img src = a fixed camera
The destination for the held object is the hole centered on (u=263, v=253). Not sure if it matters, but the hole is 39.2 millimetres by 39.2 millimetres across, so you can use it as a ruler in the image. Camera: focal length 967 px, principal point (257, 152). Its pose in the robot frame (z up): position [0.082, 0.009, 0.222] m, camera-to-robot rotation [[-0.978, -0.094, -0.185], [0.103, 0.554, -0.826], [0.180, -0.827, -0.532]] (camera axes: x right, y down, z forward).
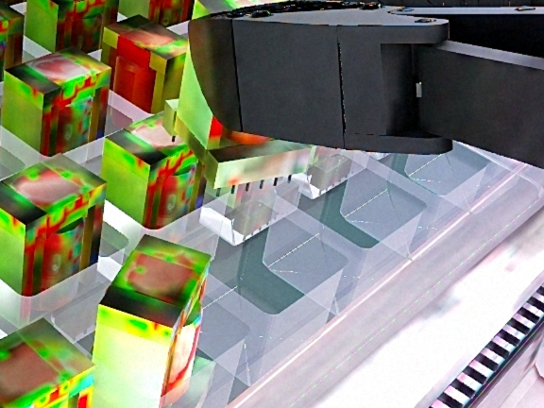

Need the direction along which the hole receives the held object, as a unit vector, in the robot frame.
[0.00, 0.00, -1.00]
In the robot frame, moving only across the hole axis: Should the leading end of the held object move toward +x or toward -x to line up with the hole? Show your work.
Move to the right ≈ 16.2 mm, along [-0.98, 0.22, 0.00]
Move further from the camera ≈ -15.0 mm, along [-0.22, -0.98, 0.00]
x: 16.2 × -0.98 + -15.0 × -0.22 = -12.6 mm
Final answer: -x
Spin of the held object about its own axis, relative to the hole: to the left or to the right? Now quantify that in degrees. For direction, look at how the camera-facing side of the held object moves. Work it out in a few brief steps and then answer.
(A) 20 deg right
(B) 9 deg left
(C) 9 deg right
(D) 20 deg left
Across its lower end, its midline runs from (192, 167) to (264, 155)
Matched to the hole, that would run from (201, 175) to (256, 148)
So it's rolled about 20° to the left
Final answer: D
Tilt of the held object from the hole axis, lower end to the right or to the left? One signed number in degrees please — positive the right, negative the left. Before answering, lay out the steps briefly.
Lower end at (229, 161)
10 mm back along its center line: (235, 134)
If it were straight, that would be at (235, 134)
The difference has a component of 0.1 px to the right
At about 3.27 px/mm, that's 0.1 / 3.27 = 0.0 mm
Its upper end leans asin(0.0 / 10) = 0° that way
Final answer: 0
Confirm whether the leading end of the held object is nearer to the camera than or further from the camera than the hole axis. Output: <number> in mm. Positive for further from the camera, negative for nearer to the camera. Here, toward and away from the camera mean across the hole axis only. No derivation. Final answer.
15.0
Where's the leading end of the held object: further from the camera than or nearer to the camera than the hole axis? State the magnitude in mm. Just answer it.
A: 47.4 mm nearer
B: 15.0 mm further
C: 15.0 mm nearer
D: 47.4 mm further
B
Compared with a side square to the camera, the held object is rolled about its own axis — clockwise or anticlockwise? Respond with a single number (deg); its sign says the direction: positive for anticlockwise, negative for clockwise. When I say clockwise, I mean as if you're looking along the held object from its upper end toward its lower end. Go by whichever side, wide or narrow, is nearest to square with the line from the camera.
35
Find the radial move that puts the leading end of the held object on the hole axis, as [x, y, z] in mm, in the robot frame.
[-12.5, 18.2, 0.0]
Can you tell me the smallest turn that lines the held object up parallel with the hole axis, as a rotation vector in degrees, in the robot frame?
[0, 0, 0]
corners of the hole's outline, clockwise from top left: (171, 245), (255, 198), (352, 261), (272, 317)
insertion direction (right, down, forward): [-0.18, 0.83, 0.53]
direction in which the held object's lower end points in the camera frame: [-0.18, 0.83, 0.53]
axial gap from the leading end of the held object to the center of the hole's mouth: 20.7 mm
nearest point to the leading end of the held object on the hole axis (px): (275, 200)
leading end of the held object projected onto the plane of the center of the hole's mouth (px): (219, 214)
